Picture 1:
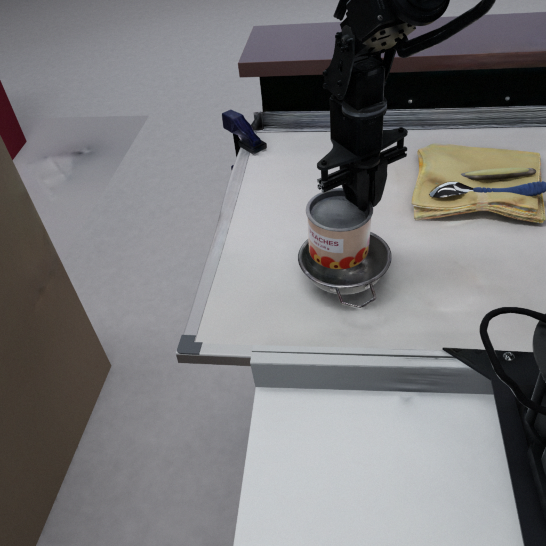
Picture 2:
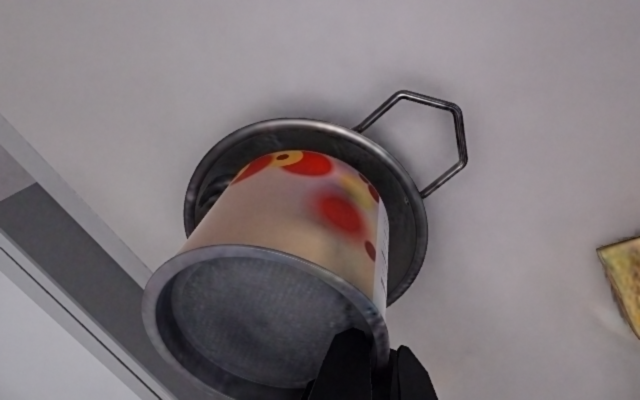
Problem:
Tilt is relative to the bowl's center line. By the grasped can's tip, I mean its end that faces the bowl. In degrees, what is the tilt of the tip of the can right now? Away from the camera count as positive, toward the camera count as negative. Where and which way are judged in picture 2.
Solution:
-4°

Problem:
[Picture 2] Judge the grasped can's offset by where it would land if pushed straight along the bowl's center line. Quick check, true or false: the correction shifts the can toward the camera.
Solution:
False
